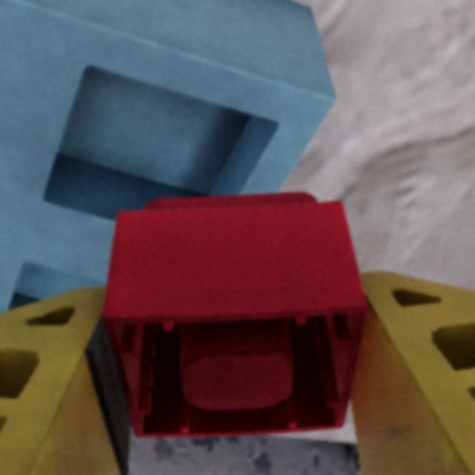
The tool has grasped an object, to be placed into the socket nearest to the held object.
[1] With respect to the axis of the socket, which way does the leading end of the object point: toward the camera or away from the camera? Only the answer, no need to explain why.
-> Away
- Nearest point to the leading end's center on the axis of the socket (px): [145, 259]
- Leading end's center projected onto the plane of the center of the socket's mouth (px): [228, 161]
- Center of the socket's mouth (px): [153, 165]
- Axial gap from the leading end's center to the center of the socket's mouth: 22.3 mm
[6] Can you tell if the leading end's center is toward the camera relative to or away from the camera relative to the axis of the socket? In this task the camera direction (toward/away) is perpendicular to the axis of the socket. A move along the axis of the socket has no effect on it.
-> Toward
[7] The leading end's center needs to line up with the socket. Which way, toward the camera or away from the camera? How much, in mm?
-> Away, 1.5 mm
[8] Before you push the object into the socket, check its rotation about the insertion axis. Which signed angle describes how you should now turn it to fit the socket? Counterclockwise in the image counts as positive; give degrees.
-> -24°
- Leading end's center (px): [232, 255]
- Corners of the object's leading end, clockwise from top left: [139, 197], [319, 188], [311, 301], [157, 308]
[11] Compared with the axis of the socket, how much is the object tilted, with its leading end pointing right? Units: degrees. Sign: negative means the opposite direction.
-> 0
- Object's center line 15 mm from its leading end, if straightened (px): [235, 333]
